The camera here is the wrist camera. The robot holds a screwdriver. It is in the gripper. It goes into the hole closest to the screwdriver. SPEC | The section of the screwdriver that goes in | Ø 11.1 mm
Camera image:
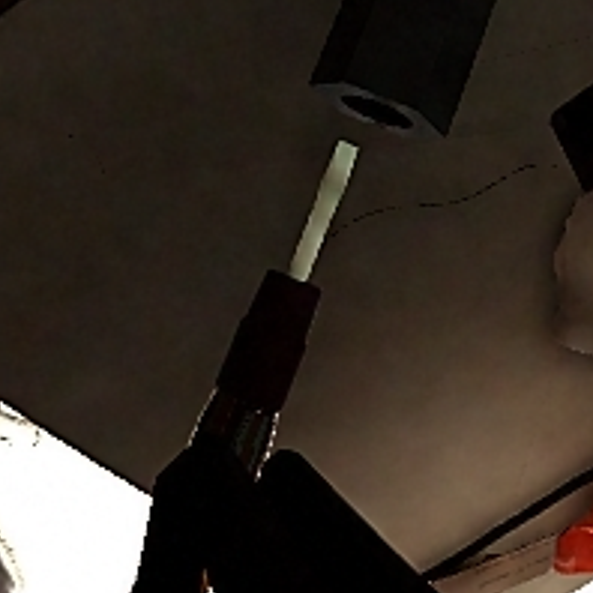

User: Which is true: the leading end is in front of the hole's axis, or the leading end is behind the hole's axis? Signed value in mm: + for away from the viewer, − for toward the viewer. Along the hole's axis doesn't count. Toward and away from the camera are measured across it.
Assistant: -1.8
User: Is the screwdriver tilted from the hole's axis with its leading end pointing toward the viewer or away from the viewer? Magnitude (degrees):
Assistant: 4° toward
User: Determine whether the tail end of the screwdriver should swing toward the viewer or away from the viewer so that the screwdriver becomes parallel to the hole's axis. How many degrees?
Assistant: 4° toward
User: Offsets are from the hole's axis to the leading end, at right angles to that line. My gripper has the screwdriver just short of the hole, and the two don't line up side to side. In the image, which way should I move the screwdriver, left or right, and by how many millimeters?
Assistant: Right, 2.1 mm
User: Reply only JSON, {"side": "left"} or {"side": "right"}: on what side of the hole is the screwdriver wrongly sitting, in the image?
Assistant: {"side": "left"}
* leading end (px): (349, 144)
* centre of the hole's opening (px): (376, 111)
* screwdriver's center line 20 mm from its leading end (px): (301, 265)
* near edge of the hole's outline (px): (380, 102)
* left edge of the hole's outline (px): (340, 97)
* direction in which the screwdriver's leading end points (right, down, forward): [0.37, -0.92, 0.12]
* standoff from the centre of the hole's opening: 6.8 mm
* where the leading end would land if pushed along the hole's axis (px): (365, 104)
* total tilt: 4°
